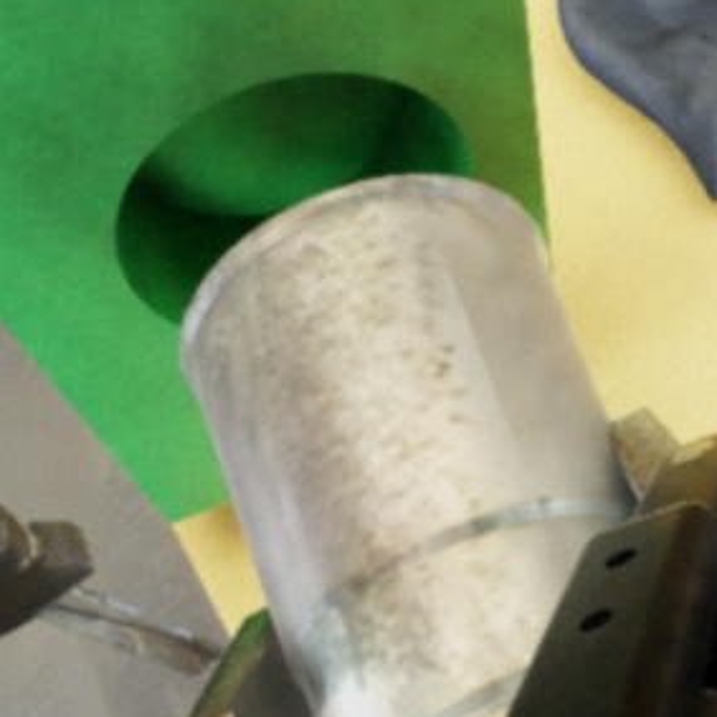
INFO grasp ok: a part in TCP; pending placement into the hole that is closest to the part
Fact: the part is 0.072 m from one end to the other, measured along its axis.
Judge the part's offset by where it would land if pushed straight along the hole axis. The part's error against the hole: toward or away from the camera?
Away

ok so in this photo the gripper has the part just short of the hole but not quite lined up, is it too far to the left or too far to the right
too far to the right

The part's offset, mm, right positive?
5.6 mm

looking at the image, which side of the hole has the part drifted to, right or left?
right
